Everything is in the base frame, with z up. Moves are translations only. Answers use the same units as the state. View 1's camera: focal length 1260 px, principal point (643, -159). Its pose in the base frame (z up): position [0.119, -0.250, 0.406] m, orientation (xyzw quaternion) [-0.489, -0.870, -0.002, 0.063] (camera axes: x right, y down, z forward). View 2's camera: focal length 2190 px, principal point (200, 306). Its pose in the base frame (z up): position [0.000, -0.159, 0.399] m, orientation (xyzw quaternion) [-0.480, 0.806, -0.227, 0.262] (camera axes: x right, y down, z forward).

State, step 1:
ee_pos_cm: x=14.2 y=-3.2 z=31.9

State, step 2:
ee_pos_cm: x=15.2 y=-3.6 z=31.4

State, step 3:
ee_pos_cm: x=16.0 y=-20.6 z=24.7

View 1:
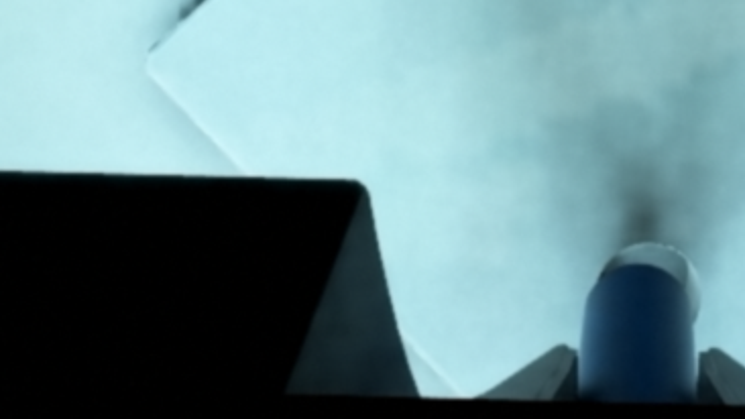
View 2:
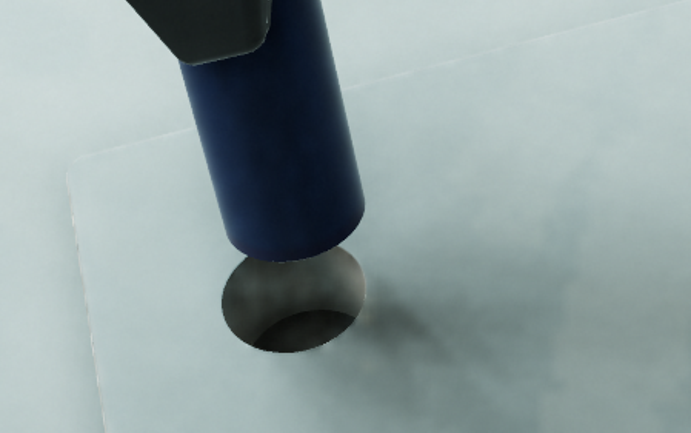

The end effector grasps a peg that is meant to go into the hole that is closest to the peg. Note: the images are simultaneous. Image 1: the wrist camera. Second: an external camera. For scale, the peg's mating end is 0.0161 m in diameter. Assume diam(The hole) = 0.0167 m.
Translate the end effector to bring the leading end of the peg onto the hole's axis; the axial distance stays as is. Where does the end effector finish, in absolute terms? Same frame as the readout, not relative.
x=15.9 y=-20.3 z=24.7

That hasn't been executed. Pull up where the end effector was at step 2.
x=15.2 y=-3.6 z=31.4

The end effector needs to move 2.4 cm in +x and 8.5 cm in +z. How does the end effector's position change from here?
x=2.4 y=0.0 z=8.5
